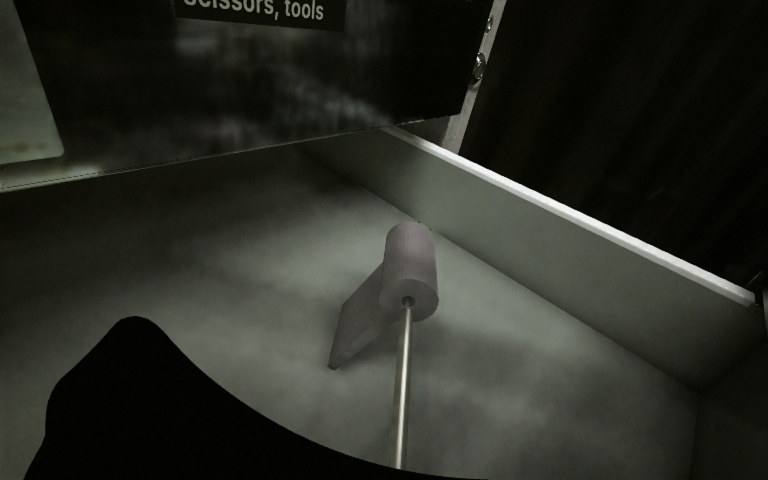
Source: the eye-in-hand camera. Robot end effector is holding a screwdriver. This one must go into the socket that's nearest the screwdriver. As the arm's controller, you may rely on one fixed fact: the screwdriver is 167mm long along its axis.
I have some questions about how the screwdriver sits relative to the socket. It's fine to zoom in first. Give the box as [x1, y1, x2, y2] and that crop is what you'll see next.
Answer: [350, 280, 450, 380]
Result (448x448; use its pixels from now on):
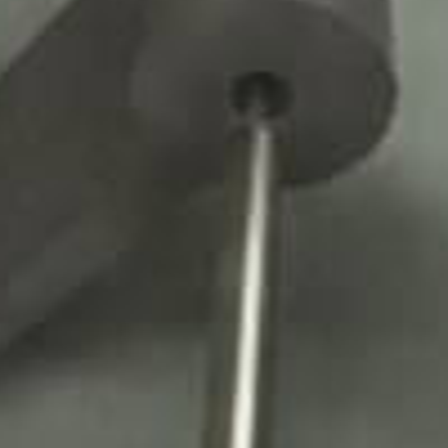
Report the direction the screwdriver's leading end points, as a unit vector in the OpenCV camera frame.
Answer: [0.10, -0.57, 0.82]
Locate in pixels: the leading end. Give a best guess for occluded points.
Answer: (256, 138)
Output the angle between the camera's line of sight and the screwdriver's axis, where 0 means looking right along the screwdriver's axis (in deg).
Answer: 46°
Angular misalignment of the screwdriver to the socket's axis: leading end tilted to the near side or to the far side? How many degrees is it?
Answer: Near side, 1°
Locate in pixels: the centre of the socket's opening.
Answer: (261, 97)
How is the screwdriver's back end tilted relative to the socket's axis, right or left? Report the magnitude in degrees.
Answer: Left, 1°
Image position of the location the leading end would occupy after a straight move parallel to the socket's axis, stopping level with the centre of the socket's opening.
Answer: (257, 114)
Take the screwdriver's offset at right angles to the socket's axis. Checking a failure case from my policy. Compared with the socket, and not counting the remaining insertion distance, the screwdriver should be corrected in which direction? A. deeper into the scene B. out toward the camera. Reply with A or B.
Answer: B
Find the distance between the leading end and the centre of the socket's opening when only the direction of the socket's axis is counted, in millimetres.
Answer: 2.8 mm
